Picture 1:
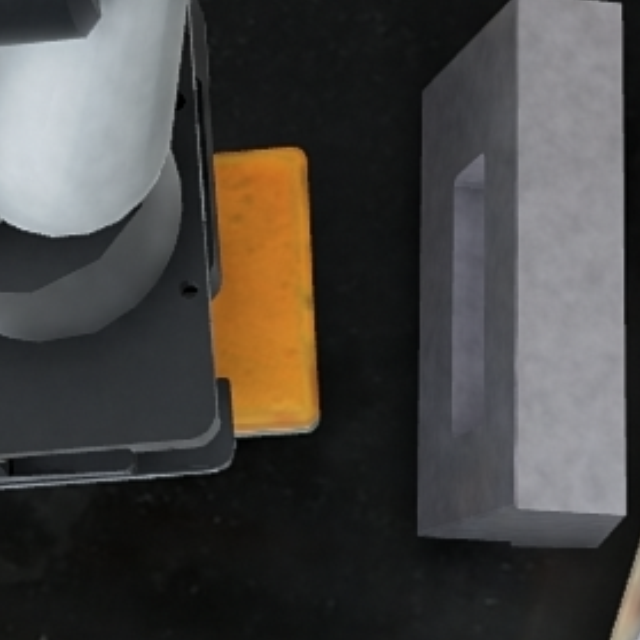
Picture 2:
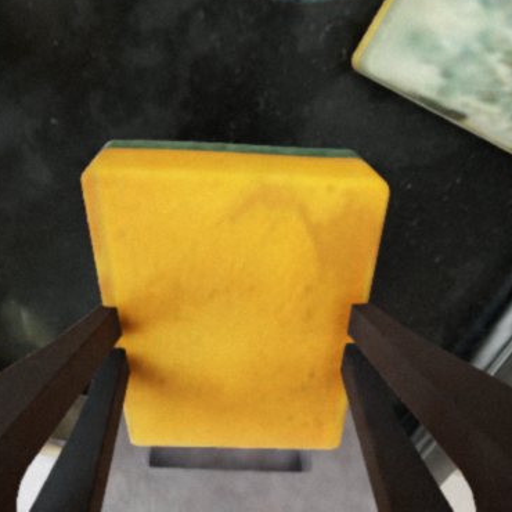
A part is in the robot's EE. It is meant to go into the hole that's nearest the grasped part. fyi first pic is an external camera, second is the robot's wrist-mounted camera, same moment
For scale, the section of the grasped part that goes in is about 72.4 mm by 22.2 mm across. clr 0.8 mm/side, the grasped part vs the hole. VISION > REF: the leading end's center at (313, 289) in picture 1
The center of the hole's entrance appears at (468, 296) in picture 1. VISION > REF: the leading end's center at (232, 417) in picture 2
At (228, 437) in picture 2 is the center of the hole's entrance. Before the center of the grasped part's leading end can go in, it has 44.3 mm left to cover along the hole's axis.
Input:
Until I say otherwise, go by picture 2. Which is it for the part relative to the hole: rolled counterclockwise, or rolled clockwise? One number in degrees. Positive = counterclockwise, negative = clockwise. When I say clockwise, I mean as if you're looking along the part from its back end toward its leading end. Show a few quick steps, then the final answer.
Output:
Across its leading end, its midline runs from (137, 416) to (329, 419)
Matched to the hole, that would run from (137, 417) to (328, 418)
So it's rolled about 1° clockwise
So: -1

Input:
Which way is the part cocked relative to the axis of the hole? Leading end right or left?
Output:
right

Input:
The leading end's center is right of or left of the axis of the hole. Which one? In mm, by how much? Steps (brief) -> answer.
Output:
Leading end at (232, 417), hole at (228, 437)
Gap along the axis ≈ 44.3 mm
Pushed straight in, it lands at (223, 448)
Its miss has a component of 5.9 px left
Scale that way ≈ 2.19 px/mm
Offset = 5.9 / 2.19 = 2.7 mm
So: 2.7 mm left

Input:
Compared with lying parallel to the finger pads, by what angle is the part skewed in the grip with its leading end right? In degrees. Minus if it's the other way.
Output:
-1

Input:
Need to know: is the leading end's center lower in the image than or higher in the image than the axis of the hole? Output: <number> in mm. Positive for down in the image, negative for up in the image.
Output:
4.1

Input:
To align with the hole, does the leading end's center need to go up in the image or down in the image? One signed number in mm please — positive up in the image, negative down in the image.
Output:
4.1

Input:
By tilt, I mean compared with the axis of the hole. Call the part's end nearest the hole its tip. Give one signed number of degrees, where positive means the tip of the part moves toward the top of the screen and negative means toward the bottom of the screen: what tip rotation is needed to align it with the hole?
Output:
16

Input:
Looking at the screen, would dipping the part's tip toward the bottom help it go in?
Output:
No
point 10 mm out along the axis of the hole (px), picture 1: (432, 293)
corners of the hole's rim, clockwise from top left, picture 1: (453, 176), (485, 150), (483, 425), (451, 439)
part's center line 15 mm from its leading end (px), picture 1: (256, 293)
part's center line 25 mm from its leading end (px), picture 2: (233, 372)
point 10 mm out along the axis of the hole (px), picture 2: (231, 431)
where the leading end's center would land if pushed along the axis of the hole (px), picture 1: (473, 302)

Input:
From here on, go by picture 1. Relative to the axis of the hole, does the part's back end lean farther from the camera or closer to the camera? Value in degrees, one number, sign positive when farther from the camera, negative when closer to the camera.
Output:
14

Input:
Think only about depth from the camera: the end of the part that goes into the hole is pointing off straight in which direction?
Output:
Toward the camera
